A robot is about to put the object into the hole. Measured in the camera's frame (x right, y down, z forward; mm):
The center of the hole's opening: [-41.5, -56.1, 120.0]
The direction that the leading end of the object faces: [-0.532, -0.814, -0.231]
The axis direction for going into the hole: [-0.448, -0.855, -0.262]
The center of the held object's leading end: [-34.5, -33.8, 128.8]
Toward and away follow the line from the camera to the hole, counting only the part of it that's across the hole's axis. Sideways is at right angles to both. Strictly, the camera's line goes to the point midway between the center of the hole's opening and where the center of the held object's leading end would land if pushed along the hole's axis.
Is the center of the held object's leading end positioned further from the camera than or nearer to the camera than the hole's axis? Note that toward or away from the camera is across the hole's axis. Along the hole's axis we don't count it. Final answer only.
Further
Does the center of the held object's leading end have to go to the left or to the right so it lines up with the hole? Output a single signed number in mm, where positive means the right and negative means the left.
3.9
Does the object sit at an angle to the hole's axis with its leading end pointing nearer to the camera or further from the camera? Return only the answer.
Further
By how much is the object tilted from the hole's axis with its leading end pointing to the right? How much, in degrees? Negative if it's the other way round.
-5
